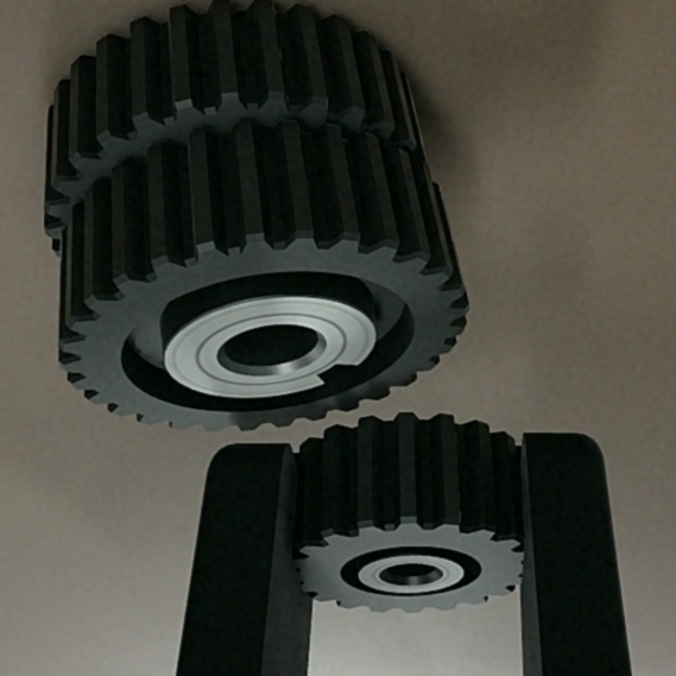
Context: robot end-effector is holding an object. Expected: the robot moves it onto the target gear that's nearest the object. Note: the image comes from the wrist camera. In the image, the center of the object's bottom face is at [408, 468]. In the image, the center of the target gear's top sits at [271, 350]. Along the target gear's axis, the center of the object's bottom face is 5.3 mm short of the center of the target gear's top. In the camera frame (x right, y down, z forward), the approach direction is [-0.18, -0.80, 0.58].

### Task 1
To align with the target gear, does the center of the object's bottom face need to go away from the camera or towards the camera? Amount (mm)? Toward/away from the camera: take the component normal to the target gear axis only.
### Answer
towards, 17.4 mm
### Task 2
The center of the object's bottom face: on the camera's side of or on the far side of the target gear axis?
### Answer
far side
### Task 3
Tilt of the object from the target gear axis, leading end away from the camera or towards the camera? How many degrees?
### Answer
away, 5°
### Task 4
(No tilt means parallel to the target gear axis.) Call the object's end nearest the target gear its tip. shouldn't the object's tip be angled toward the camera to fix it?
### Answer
yes
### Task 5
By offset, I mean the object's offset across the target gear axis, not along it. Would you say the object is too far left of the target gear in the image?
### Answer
No
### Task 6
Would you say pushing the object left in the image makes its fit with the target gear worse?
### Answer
No
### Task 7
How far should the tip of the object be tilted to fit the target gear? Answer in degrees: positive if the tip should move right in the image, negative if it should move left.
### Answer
-9°
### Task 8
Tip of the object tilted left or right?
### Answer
Right
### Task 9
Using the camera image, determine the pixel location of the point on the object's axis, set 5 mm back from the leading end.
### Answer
[409, 521]
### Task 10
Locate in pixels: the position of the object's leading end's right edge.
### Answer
[529, 463]
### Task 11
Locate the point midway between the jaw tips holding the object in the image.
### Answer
[412, 490]
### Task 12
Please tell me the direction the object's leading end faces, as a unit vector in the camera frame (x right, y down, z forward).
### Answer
[-0.03, -0.76, 0.65]
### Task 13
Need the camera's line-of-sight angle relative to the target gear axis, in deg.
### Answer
63°
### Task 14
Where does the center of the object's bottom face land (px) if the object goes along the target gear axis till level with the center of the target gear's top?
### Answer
[398, 414]
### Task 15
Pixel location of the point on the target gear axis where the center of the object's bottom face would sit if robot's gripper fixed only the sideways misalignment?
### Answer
[278, 411]
